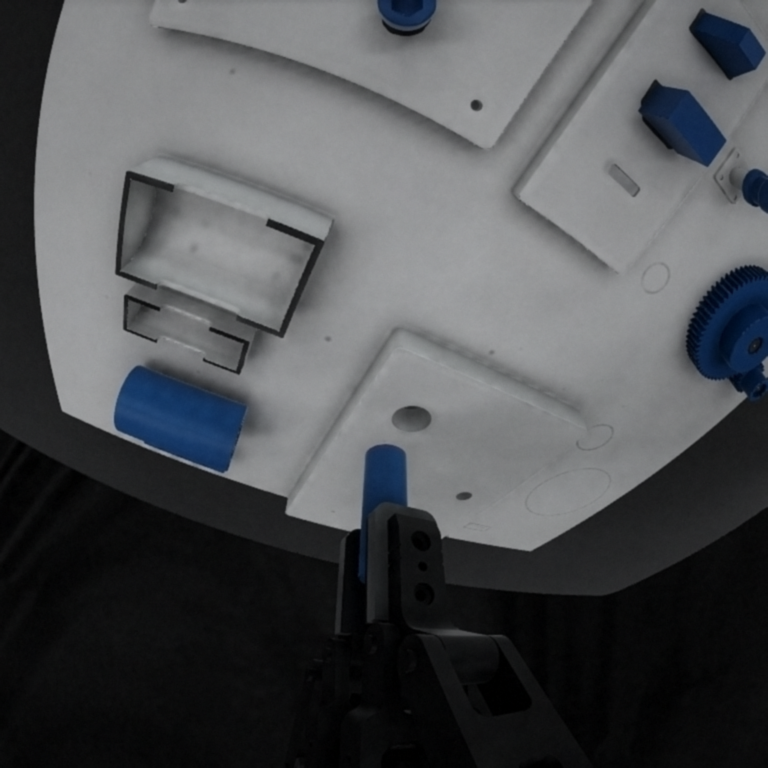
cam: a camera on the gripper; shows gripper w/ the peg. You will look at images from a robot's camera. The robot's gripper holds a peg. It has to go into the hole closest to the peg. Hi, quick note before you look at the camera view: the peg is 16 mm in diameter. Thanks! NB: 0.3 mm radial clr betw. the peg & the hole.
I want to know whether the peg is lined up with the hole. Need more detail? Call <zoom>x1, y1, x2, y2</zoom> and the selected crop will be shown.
<zoom>280, 370, 430, 520</zoom>
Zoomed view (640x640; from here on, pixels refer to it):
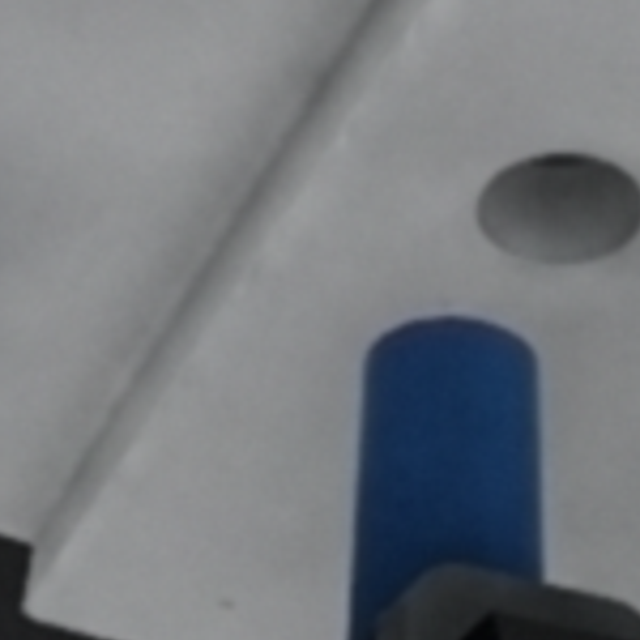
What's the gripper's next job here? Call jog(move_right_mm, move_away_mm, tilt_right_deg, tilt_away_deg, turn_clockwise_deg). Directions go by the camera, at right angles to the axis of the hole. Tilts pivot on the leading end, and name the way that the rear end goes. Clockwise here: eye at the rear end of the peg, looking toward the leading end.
jog(10.4, 2.6, -1, 0, 0)
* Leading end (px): (451, 366)
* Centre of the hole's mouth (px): (561, 212)
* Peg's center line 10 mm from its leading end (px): (449, 459)
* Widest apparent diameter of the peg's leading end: 176 px
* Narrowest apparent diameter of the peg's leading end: 103 px
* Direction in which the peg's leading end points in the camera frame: [0.02, -0.68, 0.73]
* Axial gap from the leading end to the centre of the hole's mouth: 21 mm
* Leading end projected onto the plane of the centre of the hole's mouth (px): (455, 195)
